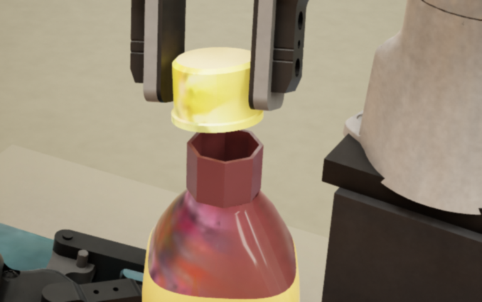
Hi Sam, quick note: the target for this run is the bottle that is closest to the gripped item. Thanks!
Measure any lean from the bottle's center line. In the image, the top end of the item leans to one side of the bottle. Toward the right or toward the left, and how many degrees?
Toward the left, 4°

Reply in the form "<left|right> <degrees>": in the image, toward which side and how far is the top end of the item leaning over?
left 4

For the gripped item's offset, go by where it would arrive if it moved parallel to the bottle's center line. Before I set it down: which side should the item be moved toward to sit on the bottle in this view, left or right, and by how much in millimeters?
Right, 3.1 millimeters

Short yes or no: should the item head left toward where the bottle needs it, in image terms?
No

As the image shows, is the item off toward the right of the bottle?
No

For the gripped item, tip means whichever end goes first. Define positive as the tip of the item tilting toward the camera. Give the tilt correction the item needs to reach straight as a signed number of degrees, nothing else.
-9

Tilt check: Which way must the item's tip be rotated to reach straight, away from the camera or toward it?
The tip must be rotated 9° away from the camera.
